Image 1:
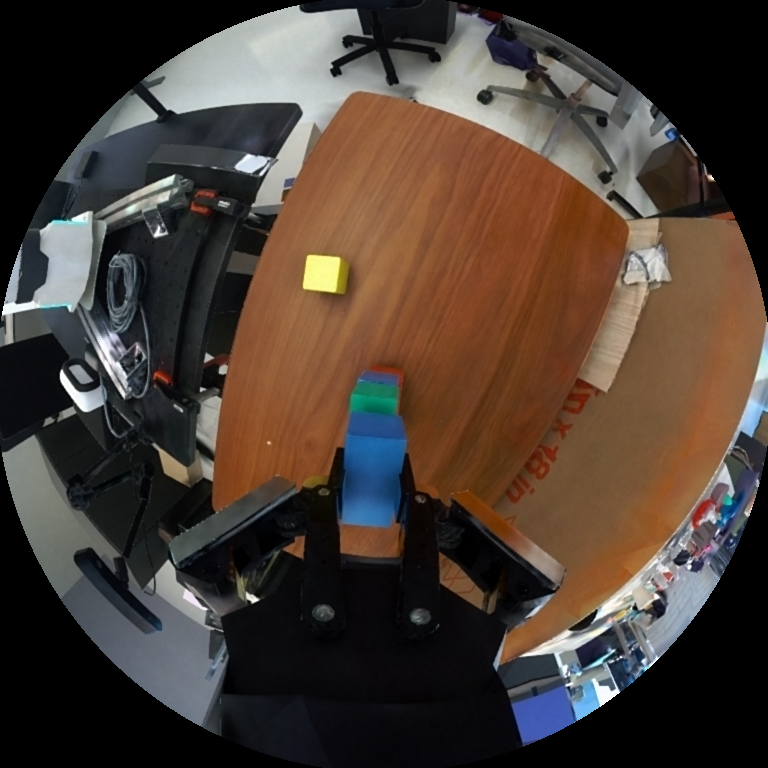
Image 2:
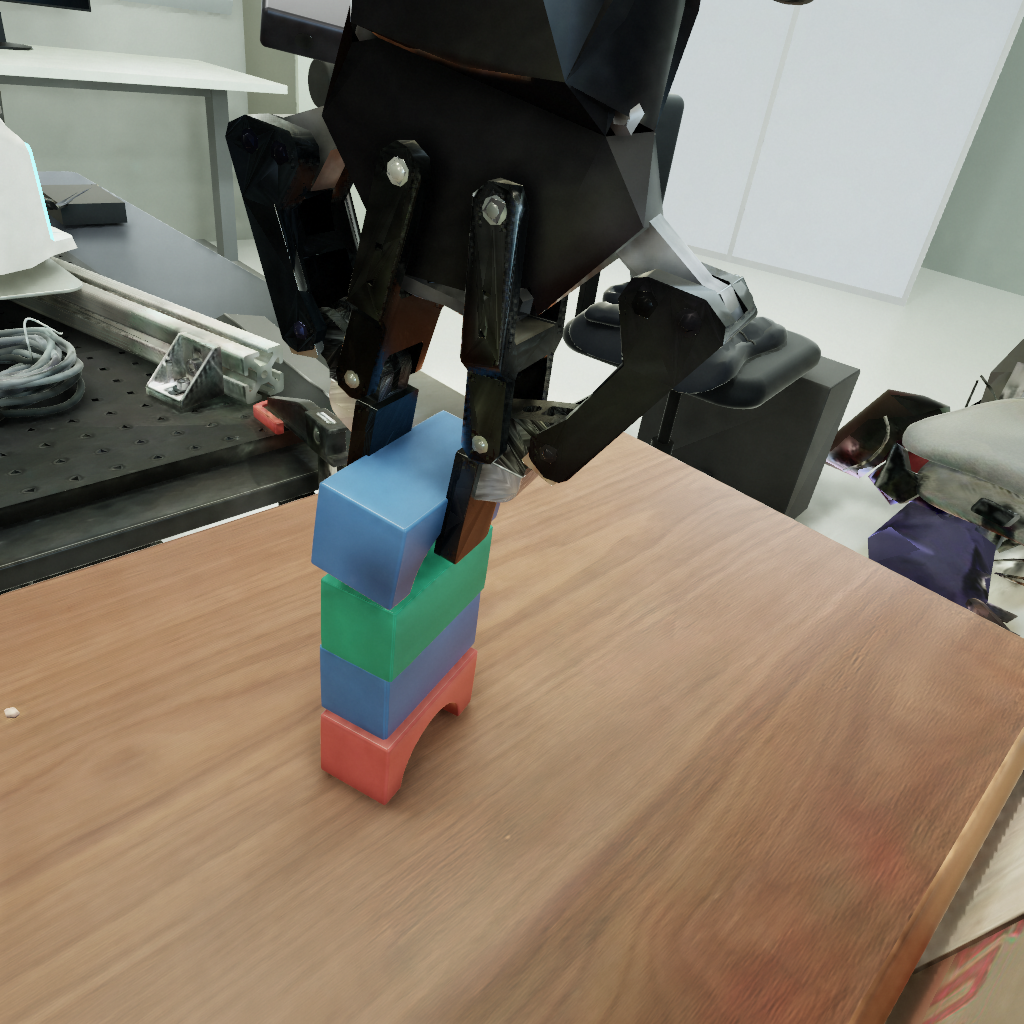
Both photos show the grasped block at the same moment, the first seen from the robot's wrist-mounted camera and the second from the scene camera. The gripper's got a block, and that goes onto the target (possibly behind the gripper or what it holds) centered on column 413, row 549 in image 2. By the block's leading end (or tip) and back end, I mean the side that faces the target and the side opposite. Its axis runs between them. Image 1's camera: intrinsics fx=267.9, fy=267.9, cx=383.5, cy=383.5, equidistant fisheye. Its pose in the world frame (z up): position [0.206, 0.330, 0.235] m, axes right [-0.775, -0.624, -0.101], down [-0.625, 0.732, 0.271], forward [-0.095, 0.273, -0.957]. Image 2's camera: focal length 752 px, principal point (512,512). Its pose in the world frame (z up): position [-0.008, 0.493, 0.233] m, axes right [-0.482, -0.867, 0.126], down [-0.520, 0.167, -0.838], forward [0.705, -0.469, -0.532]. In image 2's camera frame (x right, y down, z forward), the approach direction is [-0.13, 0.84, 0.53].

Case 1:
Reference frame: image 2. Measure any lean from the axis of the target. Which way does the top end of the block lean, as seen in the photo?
Right
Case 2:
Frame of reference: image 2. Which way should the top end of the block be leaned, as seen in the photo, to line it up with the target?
Left
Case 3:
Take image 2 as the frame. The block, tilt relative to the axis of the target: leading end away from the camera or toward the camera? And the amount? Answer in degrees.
Away, 5°
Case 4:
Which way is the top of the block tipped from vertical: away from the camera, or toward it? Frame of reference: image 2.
toward
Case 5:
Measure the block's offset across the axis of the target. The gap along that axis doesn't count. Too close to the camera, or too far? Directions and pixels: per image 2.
Too close.
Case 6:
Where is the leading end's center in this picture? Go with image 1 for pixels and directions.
(371,457)
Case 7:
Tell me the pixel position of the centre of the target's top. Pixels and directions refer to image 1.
(369,441)
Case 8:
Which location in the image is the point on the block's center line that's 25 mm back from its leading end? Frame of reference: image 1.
(370,483)
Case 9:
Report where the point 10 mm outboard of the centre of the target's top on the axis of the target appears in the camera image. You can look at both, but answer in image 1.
(367,449)
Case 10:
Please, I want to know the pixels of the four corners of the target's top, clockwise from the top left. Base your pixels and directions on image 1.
(350,393), (398,399), (387,482), (345,475)
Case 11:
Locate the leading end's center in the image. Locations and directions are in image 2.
(410,539)
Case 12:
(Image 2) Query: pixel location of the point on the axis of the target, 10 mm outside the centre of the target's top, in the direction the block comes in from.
(415,524)
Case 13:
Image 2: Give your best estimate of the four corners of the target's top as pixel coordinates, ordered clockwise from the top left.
(317,578), (427,497), (495,525), (395,615)
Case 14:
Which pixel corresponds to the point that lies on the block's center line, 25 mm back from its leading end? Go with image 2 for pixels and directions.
(423,474)
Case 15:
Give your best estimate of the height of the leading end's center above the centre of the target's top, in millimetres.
8.9 mm
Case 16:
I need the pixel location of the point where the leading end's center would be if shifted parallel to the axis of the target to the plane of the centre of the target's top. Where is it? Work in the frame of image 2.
(409,561)
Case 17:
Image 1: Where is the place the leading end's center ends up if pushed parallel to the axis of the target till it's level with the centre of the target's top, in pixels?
(373,450)
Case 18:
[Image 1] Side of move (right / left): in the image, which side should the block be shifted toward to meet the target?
Left
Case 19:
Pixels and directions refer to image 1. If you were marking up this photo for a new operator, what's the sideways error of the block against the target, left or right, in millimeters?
Right, 3.7 mm
